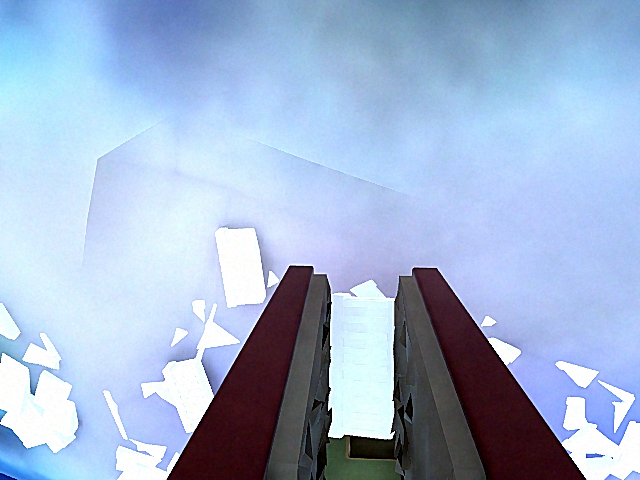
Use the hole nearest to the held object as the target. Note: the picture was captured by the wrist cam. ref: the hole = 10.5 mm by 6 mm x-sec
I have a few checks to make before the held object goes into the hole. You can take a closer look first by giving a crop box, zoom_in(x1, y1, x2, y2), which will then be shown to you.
zoom_in(200, 170, 510, 480)
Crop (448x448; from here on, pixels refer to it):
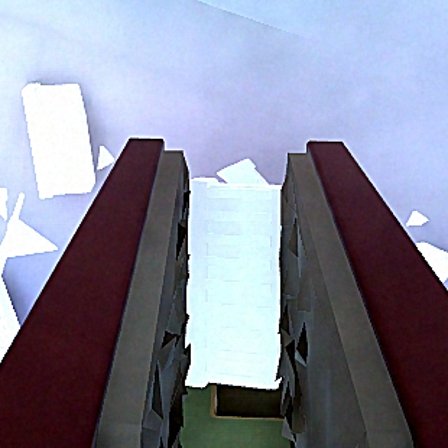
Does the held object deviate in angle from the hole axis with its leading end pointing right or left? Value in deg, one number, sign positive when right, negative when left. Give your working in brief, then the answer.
Leading end at (233, 383)
20 mm back along its center line: (236, 184)
If it were straight, that would be at (231, 200)
The difference has a component of 3.7 px right
At about 10.26 px/mm, that's 3.7 / 10.26 = 0.4 mm
Its rear end leans asin(0.4 / 20) = 1° that way, so its leading end points left
=> -1
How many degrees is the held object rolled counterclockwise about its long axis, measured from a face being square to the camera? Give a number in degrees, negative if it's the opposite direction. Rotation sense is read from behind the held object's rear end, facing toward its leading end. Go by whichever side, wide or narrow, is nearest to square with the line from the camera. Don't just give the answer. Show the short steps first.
Across its leading end, its midline runs from (188, 378) to (280, 389)
Square to the camera, that would run from (186, 381) to (281, 386)
So it's rolled about 11° clockwise
=> -11
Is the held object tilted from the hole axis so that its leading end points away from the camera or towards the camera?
towards
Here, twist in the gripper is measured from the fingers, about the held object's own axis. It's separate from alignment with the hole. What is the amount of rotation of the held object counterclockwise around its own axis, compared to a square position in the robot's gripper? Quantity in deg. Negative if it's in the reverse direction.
-12
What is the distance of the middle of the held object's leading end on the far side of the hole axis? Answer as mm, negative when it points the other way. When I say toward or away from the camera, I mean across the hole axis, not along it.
-8.5
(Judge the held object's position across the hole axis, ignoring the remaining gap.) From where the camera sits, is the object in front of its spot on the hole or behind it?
in front
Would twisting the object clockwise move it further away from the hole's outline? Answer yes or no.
Yes
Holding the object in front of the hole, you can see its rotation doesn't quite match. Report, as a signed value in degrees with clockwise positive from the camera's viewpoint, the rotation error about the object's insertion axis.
+11 degrees
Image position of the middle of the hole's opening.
(260, 399)
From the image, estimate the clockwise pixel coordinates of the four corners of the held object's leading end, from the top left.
(194, 370), (283, 380), (277, 398), (181, 386)
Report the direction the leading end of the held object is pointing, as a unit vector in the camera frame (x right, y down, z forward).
[-0.02, 1.00, -0.05]
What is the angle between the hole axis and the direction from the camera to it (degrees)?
51
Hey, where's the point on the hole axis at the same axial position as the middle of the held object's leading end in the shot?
(260, 334)
